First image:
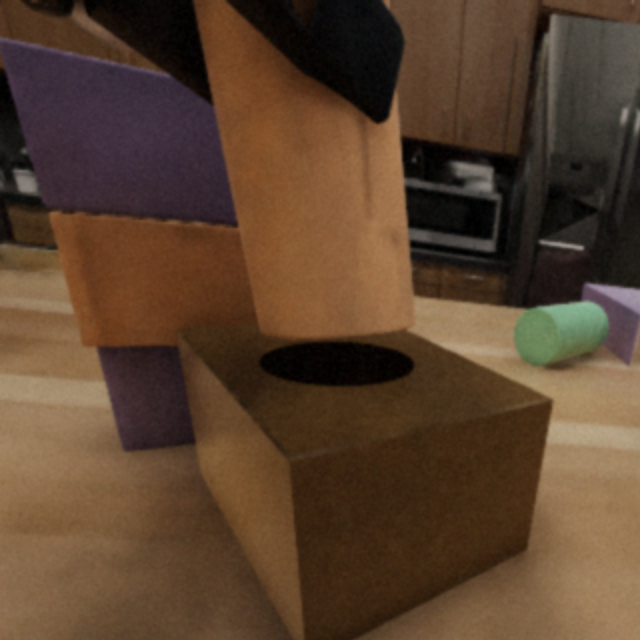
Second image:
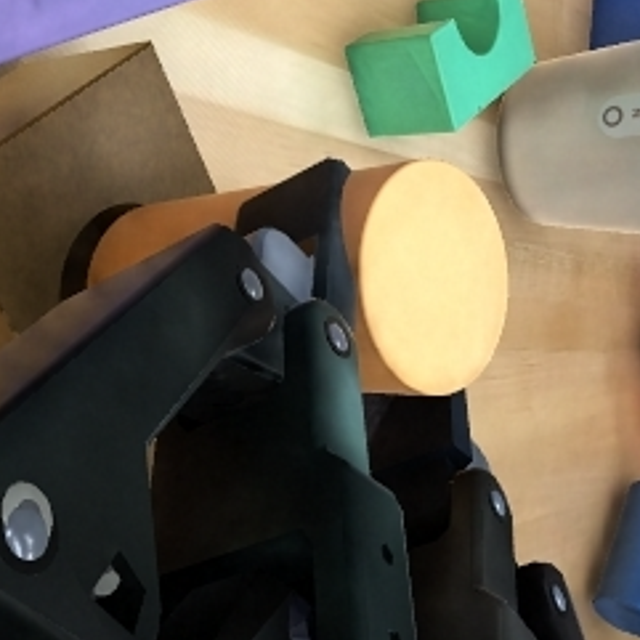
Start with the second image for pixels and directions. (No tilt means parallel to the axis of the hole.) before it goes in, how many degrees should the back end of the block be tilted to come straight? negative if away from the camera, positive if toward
-7°
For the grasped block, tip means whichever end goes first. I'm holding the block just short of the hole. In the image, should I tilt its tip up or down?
Up
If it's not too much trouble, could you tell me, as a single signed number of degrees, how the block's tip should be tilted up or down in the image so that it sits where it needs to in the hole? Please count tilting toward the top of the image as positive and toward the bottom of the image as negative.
+4°
